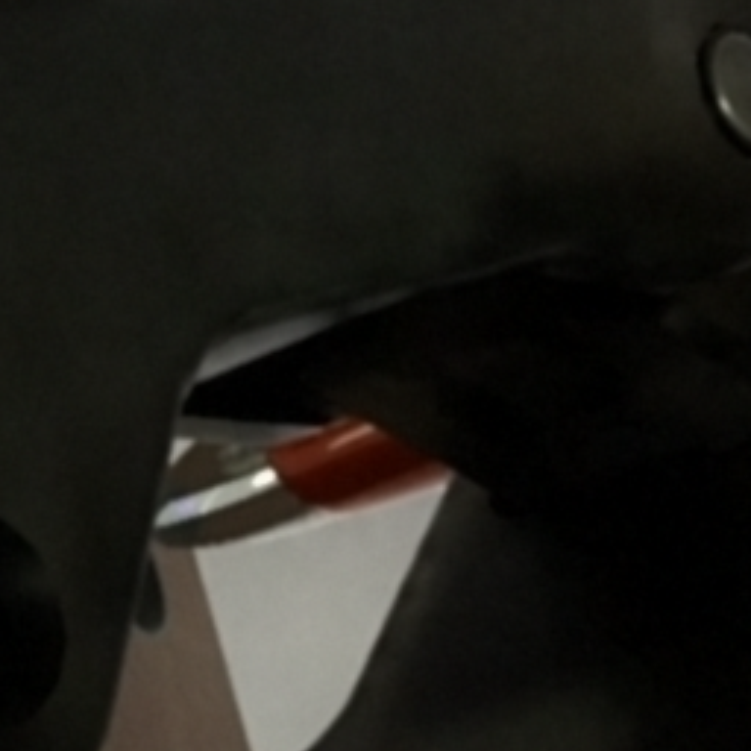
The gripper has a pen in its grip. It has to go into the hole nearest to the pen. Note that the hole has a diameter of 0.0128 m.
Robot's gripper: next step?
Swing the pen's tail end 25.8 degrees away from the viewer, pivoting on its leading end. Shift the pen 0.6 mm away from the viewer. Then slide it straight in.

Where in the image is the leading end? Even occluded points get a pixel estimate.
(161, 521)

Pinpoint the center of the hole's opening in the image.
(116, 545)

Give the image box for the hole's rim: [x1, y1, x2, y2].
[65, 460, 165, 632]

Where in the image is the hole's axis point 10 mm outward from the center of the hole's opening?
(244, 480)

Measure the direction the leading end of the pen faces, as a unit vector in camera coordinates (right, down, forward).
[-0.68, 0.40, 0.61]

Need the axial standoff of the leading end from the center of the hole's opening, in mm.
3.7 mm

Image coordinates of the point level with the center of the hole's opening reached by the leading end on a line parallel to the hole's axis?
(113, 545)
